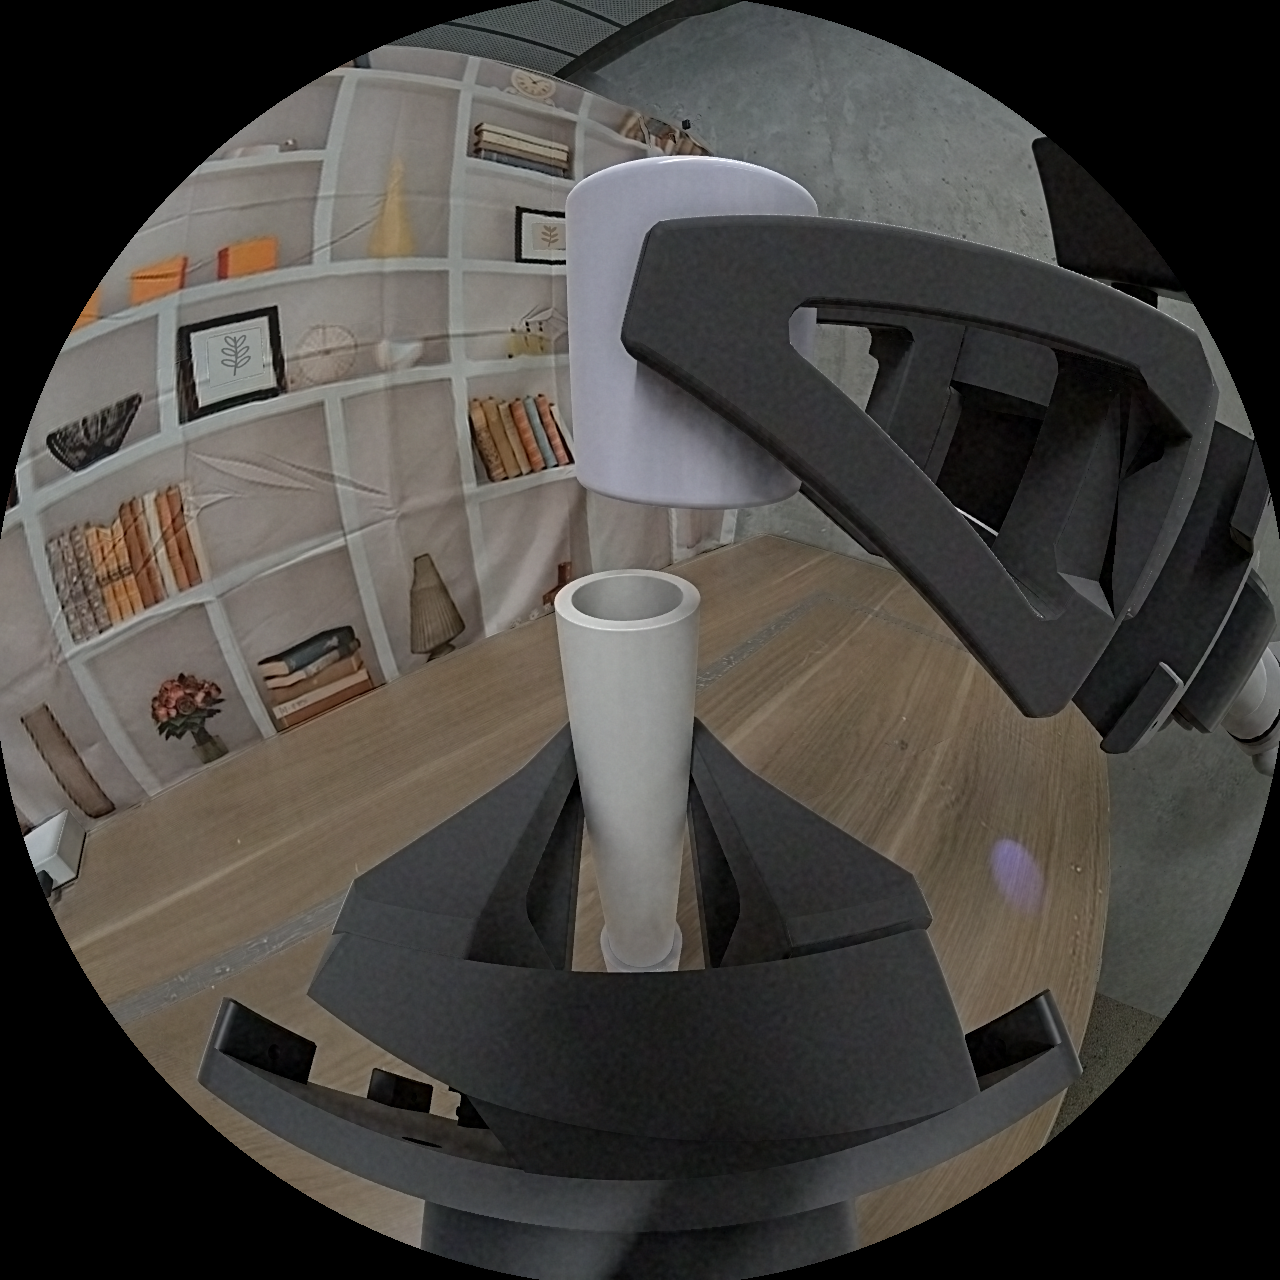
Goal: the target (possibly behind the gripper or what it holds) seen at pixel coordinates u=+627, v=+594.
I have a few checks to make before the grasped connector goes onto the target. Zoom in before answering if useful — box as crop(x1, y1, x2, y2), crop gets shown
crop(430, 120, 1130, 820)
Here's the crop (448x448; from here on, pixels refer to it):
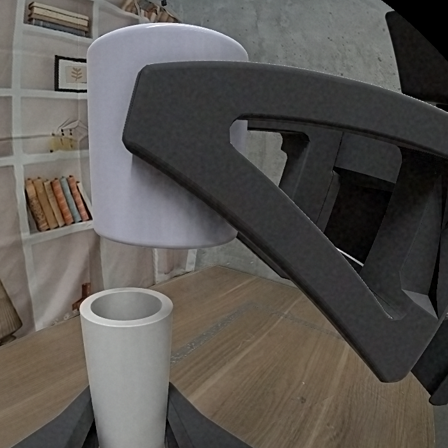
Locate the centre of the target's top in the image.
(126, 303)
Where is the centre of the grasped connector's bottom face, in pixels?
(165, 227)
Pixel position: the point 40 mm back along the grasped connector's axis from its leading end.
(167, 58)
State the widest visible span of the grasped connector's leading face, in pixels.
144 px
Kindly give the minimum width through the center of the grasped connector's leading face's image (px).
38 px
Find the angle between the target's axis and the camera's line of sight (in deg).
66 deg
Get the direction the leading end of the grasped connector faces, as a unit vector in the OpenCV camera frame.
[0.01, 0.81, 0.59]
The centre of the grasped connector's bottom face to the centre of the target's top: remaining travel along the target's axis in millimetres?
21.9 mm
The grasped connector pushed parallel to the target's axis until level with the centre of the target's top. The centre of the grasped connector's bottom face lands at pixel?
(163, 311)
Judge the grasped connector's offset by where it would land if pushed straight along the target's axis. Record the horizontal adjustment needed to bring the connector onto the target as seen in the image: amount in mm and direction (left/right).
10.1 mm left
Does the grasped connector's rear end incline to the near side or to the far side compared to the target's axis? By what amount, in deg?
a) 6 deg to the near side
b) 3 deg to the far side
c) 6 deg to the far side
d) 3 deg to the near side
a
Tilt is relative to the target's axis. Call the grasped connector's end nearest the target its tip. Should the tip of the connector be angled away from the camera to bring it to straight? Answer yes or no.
no
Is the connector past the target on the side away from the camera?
No
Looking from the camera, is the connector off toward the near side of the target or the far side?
Near side
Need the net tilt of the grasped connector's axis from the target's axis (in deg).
6 deg
